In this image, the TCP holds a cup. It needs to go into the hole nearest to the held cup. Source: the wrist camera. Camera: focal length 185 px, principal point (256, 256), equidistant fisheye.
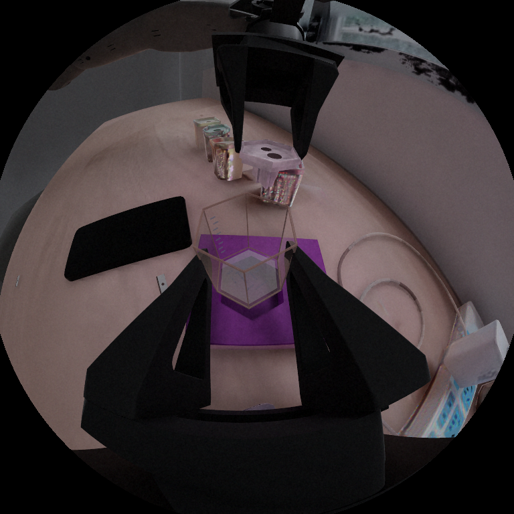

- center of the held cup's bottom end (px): (248, 275)
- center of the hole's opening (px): (251, 285)
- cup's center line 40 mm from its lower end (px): (245, 229)
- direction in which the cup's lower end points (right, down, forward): [0.00, 0.58, 0.81]
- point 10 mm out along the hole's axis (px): (252, 277)
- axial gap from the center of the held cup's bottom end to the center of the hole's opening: 6 mm
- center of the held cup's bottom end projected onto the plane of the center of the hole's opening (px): (248, 280)
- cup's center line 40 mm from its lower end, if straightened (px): (254, 230)
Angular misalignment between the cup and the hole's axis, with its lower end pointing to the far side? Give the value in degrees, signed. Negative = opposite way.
0
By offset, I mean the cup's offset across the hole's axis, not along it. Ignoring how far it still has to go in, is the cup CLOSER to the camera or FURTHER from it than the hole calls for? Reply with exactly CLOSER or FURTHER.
FURTHER
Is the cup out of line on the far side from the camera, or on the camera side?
On the far side from the camera, 3 mm.
